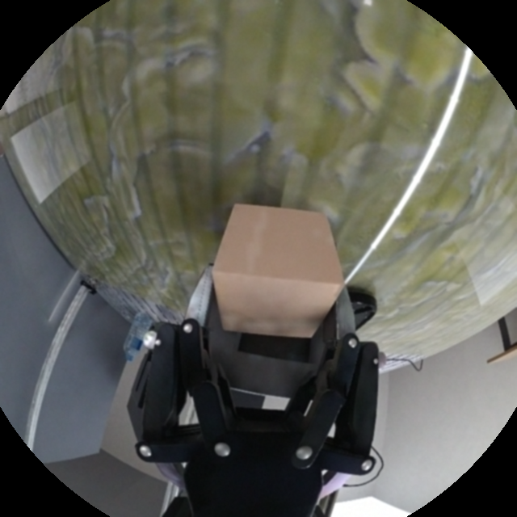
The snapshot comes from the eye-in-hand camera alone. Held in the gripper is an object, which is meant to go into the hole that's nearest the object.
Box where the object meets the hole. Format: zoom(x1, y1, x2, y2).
zoom(170, 210, 360, 400)
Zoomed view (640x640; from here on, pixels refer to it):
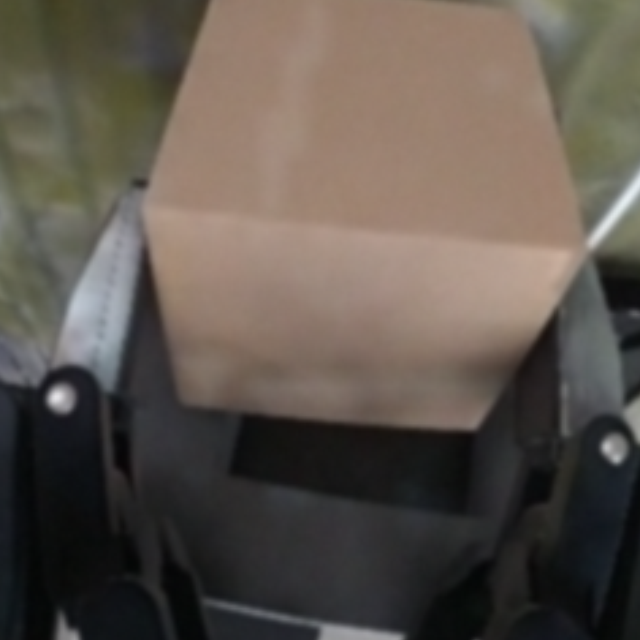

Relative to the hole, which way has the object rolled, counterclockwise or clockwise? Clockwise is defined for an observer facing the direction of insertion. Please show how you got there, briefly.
Across its leading end, its midline runs from (202, 285) to (469, 311)
Matched to the hole, that would run from (205, 274) to (469, 322)
So it's rolled about 6° counterclockwise
Answer: Counterclockwise

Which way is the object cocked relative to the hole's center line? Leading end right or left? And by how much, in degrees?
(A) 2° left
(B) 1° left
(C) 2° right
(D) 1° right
C

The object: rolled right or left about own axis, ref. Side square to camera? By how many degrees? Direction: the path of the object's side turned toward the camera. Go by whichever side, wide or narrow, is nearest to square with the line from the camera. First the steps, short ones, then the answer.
Across its leading end, its midline runs from (202, 285) to (469, 311)
Square to the camera, that would run from (205, 275) to (469, 322)
So it's rolled about 5° right
Answer: 5° right

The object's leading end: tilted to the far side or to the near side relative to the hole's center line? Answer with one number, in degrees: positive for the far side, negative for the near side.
-6

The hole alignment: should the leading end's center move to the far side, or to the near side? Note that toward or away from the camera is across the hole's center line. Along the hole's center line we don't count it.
Near side

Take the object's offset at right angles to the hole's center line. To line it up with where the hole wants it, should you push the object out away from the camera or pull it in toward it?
Pull in
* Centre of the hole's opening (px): (383, 367)
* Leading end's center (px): (337, 300)
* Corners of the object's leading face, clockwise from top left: (223, 188), (461, 212), (476, 432), (177, 405)
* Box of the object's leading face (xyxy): [177, 188, 476, 432]
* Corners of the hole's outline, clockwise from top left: (274, 227), (522, 273), (508, 521), (211, 470)
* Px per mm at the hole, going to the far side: 4.1
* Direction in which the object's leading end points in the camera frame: [-0.06, 0.70, 0.71]
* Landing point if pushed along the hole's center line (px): (335, 308)
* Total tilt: 6°
